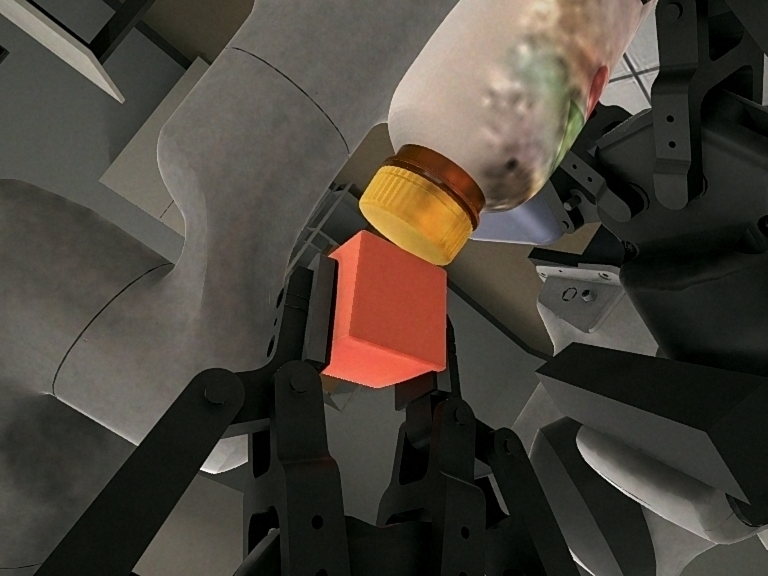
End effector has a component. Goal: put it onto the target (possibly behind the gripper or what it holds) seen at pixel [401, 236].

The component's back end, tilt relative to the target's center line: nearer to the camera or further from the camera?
Nearer
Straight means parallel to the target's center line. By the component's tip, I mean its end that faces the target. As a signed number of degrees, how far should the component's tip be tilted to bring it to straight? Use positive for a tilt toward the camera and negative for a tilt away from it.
+26.7°
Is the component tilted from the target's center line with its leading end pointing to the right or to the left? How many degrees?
Left, 24.8°
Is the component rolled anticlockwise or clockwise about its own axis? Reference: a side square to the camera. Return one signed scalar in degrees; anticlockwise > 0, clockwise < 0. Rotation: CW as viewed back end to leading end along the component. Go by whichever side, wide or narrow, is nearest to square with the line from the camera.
-33.2
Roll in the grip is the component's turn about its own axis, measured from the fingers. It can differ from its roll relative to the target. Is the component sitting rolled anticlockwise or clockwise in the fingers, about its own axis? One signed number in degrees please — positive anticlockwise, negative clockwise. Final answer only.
-7.8
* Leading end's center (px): (375, 270)
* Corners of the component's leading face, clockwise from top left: (306, 270), (363, 226), (448, 269), (385, 302)
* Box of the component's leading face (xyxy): [306, 226, 448, 302]
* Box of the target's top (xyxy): [357, 202, 447, 267]
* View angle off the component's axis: 59.5°
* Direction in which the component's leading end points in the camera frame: [0.08, -0.88, 0.47]
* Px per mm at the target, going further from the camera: 0.6
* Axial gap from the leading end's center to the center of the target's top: 15.1 mm
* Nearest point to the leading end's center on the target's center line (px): (377, 271)
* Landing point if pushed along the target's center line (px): (400, 235)
